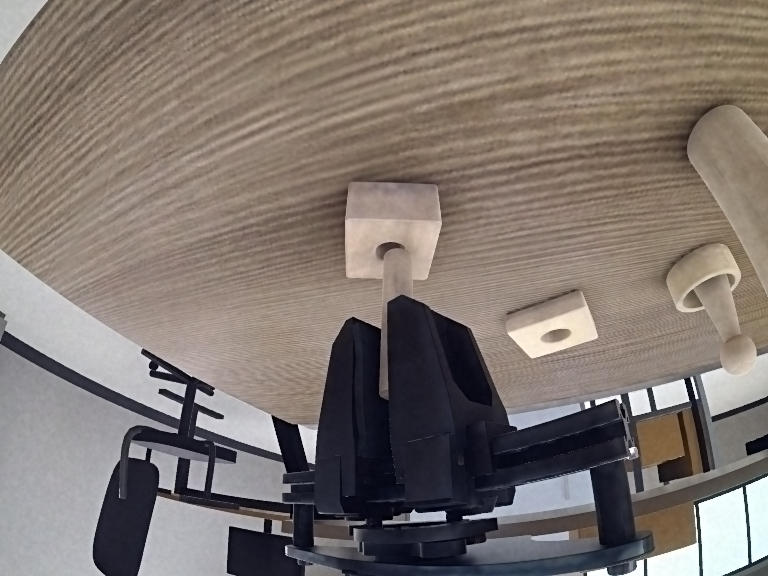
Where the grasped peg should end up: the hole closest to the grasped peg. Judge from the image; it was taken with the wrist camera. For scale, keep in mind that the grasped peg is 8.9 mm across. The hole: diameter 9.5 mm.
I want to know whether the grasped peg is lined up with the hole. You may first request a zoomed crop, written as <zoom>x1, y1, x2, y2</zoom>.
<zoom>350, 230, 450, 330</zoom>
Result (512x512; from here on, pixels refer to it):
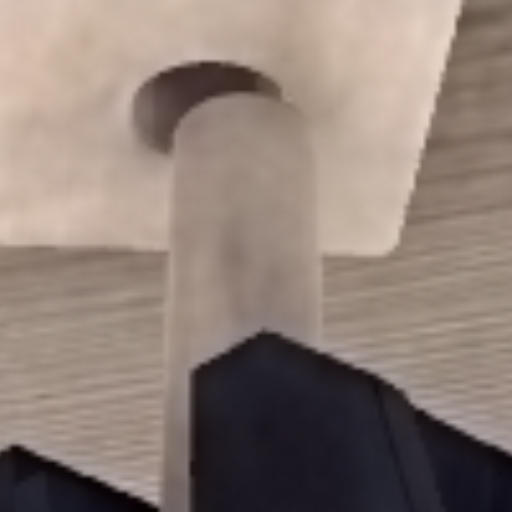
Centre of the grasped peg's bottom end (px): (244, 135)
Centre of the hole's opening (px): (210, 116)
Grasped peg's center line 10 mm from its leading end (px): (244, 261)
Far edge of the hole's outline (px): (211, 164)
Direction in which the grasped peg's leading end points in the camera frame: [0.03, -0.79, 0.61]
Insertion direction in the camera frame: [0.01, -0.84, 0.55]
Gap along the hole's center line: 1.6 mm
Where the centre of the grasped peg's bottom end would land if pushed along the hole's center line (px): (244, 115)
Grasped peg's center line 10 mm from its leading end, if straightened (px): (246, 269)
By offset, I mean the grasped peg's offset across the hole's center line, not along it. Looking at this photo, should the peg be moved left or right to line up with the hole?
It should be moved left.
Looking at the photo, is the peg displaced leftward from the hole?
No
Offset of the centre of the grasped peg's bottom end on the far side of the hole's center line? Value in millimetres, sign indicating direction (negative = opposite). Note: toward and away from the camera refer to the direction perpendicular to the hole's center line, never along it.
-0.1
